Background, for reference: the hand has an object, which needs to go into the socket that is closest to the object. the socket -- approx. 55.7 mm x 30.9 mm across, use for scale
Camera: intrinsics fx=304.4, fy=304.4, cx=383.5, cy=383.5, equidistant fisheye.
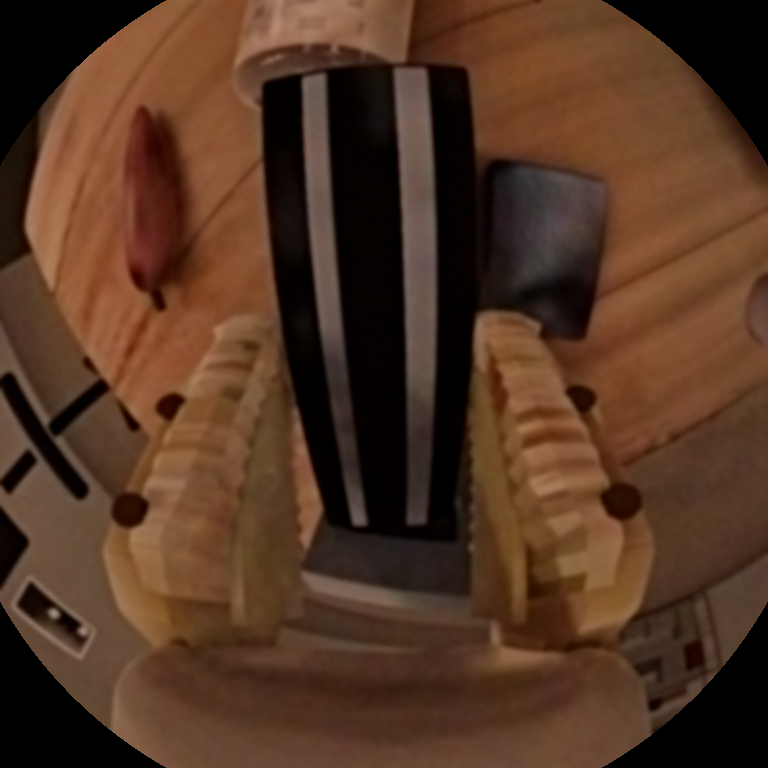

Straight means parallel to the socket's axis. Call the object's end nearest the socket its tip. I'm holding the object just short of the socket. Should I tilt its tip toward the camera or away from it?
Away from the camera.
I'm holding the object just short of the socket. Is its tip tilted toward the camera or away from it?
Toward the camera.
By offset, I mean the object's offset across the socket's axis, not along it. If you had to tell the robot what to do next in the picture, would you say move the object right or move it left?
I'd say move it right.
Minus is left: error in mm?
-6.4 mm
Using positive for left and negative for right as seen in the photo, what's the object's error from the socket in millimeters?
+6.4 mm
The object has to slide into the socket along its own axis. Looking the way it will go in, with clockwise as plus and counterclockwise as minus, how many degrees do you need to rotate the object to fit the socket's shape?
+11°
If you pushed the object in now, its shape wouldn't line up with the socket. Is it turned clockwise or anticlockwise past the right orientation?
It's turned anticlockwise past it.
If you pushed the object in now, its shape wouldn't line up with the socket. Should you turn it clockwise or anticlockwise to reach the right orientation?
Turn it clockwise.
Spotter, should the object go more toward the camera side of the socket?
Yes
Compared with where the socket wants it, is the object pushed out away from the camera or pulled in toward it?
Pushed out
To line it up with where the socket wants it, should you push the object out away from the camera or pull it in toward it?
Pull in
